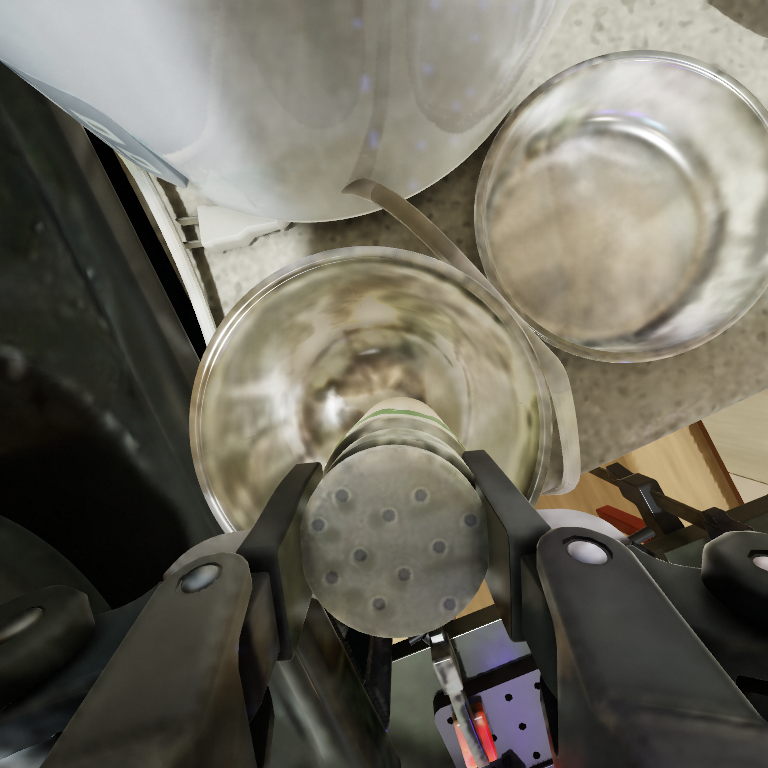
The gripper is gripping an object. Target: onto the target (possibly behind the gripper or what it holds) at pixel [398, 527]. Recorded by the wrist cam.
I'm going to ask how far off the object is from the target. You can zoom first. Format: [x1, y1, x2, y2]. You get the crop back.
[240, 340, 560, 660]
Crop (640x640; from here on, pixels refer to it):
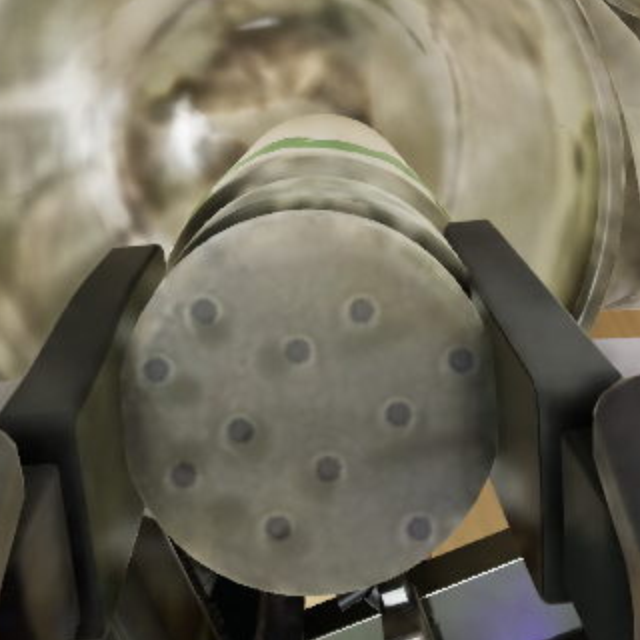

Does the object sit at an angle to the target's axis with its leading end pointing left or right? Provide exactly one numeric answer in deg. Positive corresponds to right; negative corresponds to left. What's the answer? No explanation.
-3

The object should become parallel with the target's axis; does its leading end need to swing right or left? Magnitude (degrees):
right, 3°

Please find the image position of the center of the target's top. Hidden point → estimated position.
(317,375)

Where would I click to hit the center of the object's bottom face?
(308,386)

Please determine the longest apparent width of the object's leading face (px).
362 px

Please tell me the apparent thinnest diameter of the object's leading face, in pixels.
353 px

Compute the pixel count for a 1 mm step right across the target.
8.9

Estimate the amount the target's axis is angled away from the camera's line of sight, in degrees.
27°

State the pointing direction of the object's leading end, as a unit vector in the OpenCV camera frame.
[0.00, -0.03, 1.00]

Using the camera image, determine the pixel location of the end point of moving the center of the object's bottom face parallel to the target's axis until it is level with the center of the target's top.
(309,374)

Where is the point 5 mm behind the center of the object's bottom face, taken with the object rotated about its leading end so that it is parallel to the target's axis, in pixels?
(307,412)
